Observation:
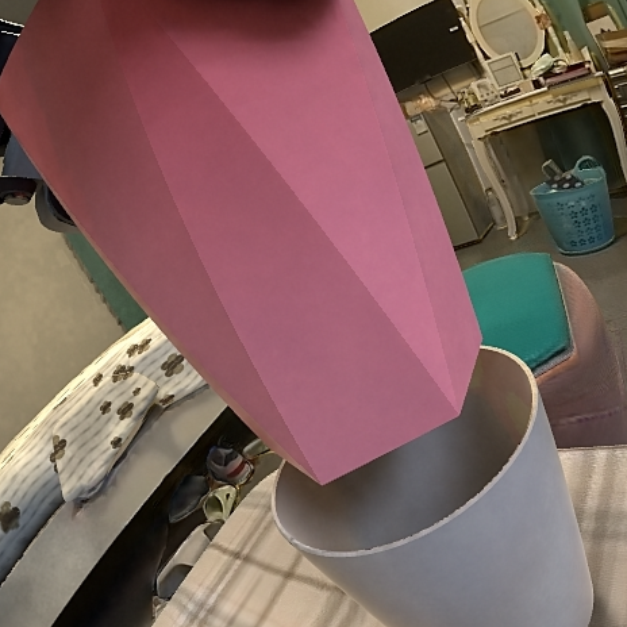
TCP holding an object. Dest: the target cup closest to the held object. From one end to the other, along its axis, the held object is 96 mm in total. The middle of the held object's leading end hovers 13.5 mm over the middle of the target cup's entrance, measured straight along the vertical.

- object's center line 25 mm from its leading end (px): [317, 298]
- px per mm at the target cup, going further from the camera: 2.2
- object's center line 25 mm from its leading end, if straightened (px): [315, 300]
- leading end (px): [373, 394]
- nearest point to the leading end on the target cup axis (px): [366, 390]
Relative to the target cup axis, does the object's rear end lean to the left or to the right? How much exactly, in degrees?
1° right
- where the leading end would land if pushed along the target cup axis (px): [400, 437]
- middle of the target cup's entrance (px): [393, 432]
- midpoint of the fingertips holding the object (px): [269, 70]
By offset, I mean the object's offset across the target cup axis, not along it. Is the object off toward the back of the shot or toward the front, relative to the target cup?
Toward the front
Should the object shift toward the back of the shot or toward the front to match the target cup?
Toward the back
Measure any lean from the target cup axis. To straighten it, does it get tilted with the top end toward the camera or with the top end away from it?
Top toward
